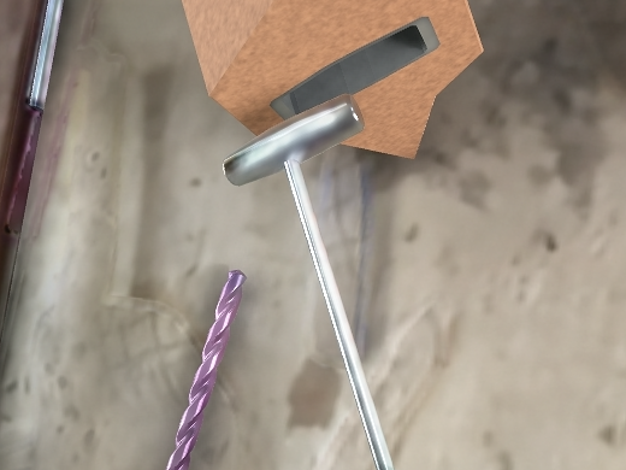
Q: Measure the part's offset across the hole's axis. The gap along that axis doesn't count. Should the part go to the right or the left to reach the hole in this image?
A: The right
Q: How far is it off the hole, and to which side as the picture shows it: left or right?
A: 21.4 mm to the left
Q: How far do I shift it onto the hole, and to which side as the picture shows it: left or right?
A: 21.4 mm to the right
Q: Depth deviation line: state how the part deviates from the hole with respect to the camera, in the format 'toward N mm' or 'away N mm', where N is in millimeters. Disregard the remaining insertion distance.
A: toward 10.5 mm
